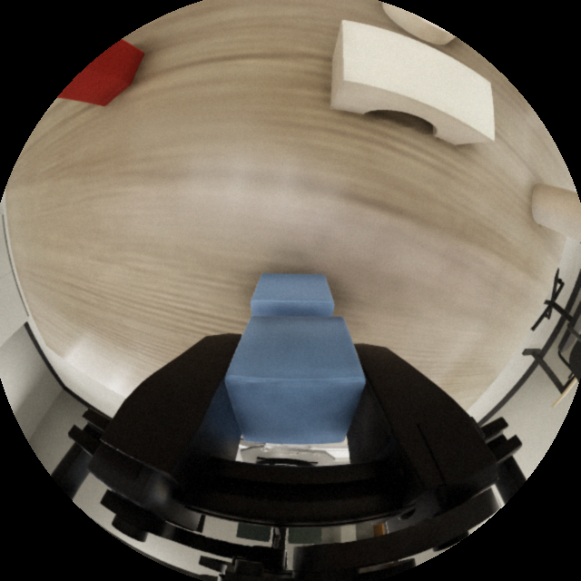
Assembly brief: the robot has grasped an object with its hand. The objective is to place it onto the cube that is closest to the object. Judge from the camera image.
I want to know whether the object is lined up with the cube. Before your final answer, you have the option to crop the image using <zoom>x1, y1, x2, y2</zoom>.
<zoom>180, 230, 410, 460</zoom>
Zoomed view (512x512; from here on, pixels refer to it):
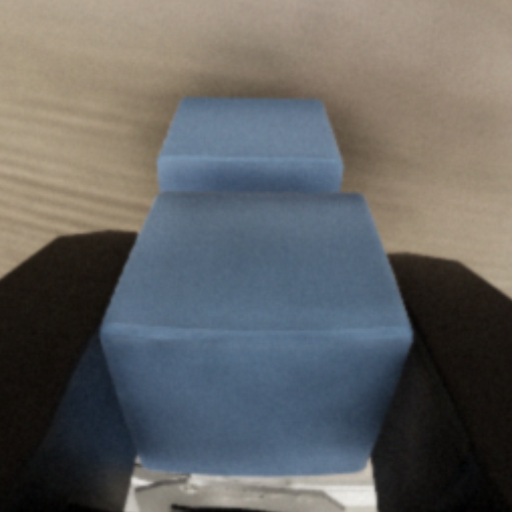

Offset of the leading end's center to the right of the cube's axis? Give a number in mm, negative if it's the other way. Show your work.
Leading end at (259, 272), cube at (247, 235)
Gap along the axis ≈ 9.0 mm
Pushed straight on, it lands at (260, 234)
Its miss has a component of 12.6 px to the right
Scale that way ≈ 5.97 px/mm
Offset = 12.6 / 5.97 = 2.1 mm
=> 2.1

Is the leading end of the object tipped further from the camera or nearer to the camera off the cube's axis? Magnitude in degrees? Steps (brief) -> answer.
If it were straight, the object would be seen about 44° from end-on
It's seen about 39° from end-on
Its back end leans 44 - 39 = 5° nearer to the camera, so its leading end points further from the camera
=> further, 5°

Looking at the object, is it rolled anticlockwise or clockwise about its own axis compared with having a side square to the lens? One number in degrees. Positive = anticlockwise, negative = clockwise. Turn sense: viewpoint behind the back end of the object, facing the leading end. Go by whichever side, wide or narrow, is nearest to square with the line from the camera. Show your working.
Across its leading end, its midline runs from (163, 269) to (355, 271)
Square to the camera, that would run from (163, 269) to (355, 271)
So it's rolled about 0°
=> 0
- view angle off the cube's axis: 40°
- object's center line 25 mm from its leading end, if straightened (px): (254, 418)
